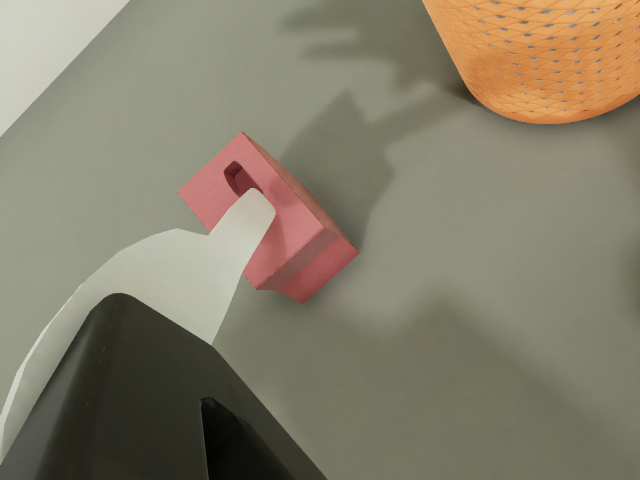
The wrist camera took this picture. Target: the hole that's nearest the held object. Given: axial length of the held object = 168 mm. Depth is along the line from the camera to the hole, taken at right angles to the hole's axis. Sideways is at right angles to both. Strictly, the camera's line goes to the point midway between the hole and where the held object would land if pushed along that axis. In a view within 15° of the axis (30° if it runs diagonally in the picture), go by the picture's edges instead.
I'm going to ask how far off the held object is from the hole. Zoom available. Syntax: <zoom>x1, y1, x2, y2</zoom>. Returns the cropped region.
<zoom>190, 150, 340, 300</zoom>
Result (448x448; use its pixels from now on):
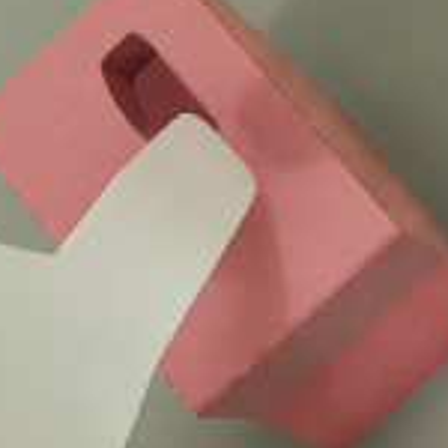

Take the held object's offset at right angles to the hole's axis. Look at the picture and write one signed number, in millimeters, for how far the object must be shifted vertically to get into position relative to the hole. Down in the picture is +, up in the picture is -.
-1.6 mm

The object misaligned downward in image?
Yes

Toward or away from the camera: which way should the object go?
Away from the camera

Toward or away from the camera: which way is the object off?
Toward the camera

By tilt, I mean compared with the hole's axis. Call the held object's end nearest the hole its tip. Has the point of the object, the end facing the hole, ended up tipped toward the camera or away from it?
Away from it

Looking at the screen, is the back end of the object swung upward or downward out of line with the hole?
downward

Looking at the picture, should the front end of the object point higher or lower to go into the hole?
lower
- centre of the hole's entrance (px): (154, 100)
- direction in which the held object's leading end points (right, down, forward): [-0.01, -0.18, 0.98]
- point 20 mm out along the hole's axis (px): (88, 65)
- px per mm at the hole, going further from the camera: 8.3
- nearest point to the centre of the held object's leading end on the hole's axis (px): (135, 90)
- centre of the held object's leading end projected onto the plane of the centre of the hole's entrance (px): (235, 159)
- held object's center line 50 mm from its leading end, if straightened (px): (32, 55)
